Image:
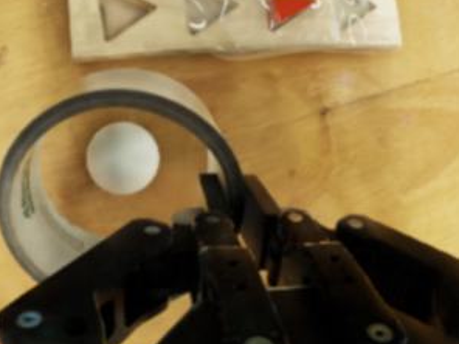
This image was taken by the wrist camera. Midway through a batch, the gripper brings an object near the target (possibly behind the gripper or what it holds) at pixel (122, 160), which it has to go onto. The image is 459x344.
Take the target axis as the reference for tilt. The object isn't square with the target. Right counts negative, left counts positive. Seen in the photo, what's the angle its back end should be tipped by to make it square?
-3°

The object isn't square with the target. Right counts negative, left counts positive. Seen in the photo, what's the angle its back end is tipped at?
3°

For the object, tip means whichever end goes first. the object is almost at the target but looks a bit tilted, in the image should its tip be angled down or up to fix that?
its tip should be angled down.
